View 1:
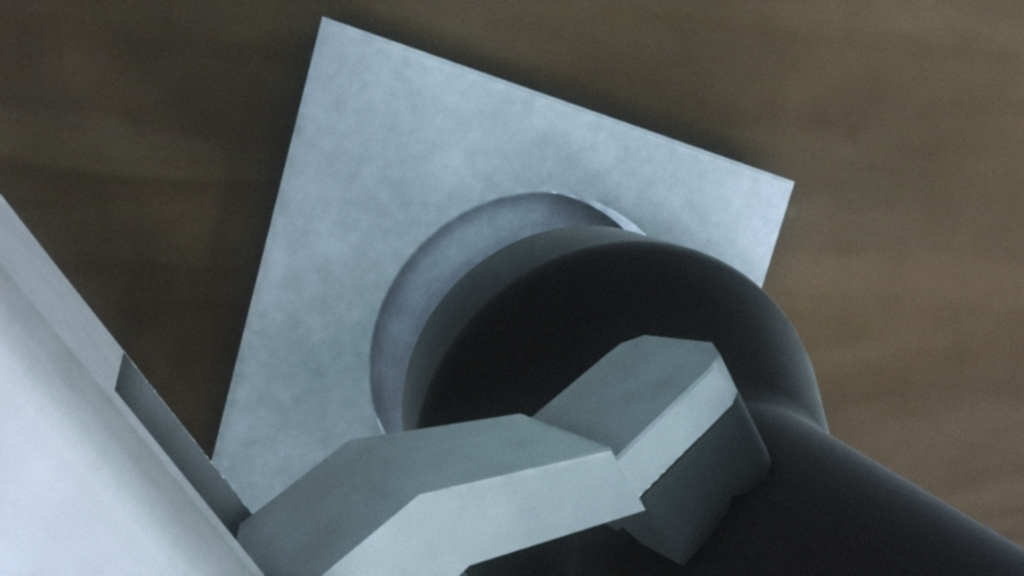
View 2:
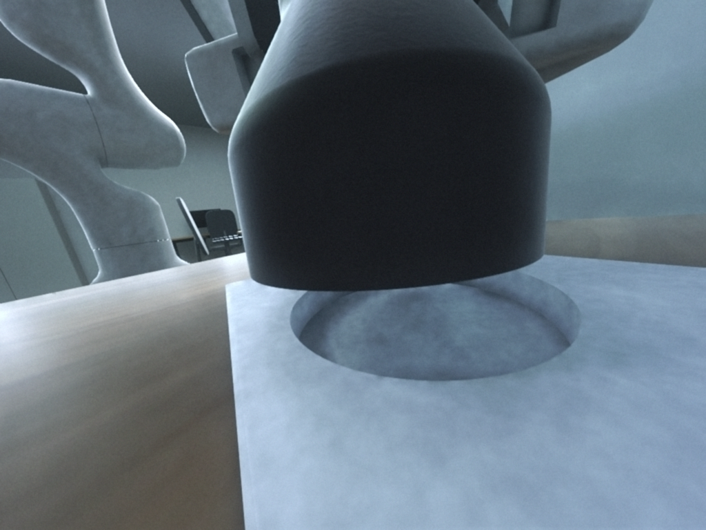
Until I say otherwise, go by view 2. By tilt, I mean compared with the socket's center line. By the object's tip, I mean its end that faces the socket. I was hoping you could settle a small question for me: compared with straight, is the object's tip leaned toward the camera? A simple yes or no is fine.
Yes

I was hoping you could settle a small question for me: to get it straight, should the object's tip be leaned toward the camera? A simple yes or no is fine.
No

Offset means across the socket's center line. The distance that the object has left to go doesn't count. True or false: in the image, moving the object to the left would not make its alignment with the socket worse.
False

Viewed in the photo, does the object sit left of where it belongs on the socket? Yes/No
Yes

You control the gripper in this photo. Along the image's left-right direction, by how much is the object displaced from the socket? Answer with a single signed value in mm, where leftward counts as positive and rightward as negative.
+8.2 mm
